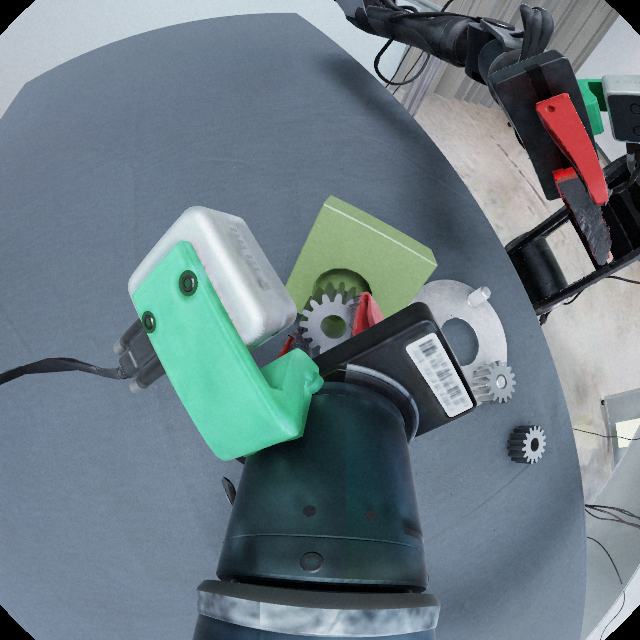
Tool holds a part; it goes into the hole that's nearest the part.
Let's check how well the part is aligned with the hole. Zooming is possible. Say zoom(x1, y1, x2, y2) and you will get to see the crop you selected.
zoom(280, 240, 390, 350)
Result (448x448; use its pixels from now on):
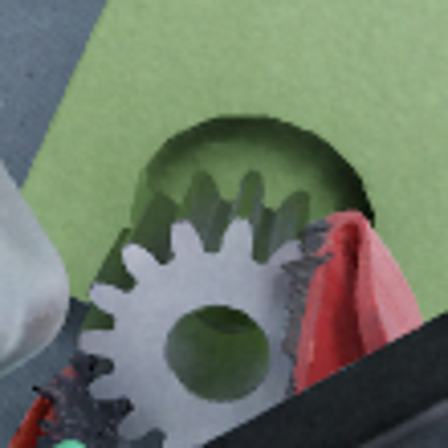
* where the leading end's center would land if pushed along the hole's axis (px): (246, 240)
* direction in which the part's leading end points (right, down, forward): [0.15, -0.39, 0.91]
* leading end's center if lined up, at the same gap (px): (238, 277)
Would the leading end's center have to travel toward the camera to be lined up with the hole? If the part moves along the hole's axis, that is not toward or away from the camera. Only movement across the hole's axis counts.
yes
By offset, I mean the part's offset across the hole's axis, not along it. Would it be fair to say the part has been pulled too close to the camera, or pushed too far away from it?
pushed
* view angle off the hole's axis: 30.8 degrees
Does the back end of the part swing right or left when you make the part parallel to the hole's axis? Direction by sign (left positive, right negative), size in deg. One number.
0.1
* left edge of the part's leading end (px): (110, 260)
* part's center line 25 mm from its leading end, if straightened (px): (210, 381)
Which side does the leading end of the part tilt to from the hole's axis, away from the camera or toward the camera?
away
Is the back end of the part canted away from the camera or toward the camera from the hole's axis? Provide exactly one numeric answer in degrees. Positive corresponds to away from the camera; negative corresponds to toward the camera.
-11.9
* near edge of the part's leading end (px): (263, 172)
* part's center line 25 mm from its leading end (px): (218, 353)
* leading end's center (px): (233, 291)
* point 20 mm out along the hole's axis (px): (236, 287)
